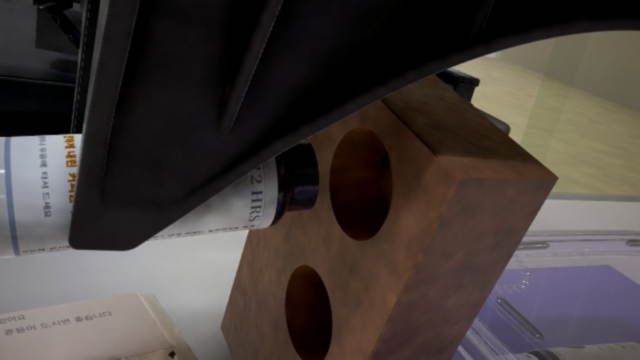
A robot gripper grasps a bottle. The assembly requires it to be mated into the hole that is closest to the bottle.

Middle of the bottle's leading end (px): (304, 173)
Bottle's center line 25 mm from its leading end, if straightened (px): (205, 173)
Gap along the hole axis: 11 mm
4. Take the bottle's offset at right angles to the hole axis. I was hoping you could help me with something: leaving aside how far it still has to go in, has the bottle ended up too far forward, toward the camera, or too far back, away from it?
back
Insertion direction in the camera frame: [0.87, 0.00, 0.50]
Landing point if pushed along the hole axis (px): (344, 174)
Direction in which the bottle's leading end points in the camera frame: [0.91, -0.08, 0.40]
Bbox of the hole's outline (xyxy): [329, 127, 392, 240]
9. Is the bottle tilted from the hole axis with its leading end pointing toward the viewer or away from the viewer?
Toward
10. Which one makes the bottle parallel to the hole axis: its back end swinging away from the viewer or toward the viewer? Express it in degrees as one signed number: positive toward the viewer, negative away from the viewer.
6
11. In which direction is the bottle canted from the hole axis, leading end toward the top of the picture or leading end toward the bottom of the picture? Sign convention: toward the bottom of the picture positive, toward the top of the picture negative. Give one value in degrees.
-4
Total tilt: 8 degrees
